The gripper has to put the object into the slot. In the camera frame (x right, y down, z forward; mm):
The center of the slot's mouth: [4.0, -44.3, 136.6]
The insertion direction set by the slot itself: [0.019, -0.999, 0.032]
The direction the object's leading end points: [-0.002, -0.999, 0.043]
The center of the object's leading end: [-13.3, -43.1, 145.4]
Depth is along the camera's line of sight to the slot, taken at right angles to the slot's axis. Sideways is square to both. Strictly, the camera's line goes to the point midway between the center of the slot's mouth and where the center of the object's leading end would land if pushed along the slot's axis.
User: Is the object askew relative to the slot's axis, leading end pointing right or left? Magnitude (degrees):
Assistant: Left, 1°

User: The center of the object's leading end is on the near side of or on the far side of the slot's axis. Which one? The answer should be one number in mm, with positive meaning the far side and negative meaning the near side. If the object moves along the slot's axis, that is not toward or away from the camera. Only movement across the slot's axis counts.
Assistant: 10

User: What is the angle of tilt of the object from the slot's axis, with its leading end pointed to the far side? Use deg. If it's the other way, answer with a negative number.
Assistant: 1

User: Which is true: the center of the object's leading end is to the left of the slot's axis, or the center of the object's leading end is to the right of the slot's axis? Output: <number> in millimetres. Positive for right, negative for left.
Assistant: -17
